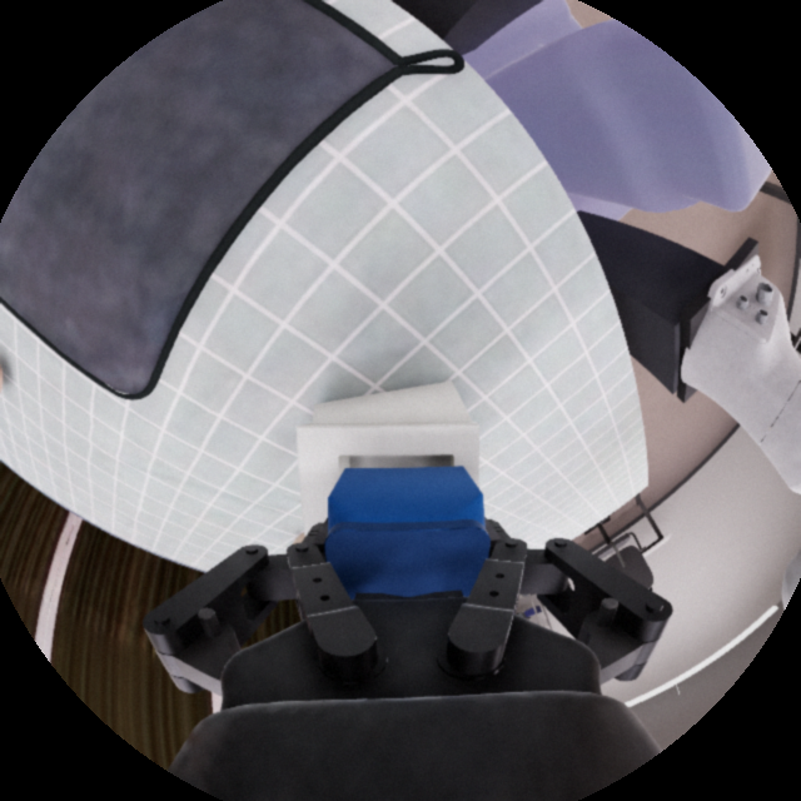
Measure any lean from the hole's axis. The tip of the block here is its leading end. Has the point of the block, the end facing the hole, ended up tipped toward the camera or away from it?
Toward the camera
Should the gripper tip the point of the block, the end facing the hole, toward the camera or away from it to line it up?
Away from it
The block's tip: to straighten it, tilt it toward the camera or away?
Away, by 3.8°.
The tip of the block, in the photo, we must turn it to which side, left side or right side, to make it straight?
right
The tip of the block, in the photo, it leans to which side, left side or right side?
left
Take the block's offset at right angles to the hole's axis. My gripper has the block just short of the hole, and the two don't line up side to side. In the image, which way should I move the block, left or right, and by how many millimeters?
Left, 6.0 mm
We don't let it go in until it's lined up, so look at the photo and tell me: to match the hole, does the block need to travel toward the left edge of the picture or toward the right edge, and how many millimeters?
Toward the left edge, 6.0 mm
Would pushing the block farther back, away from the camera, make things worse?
Yes
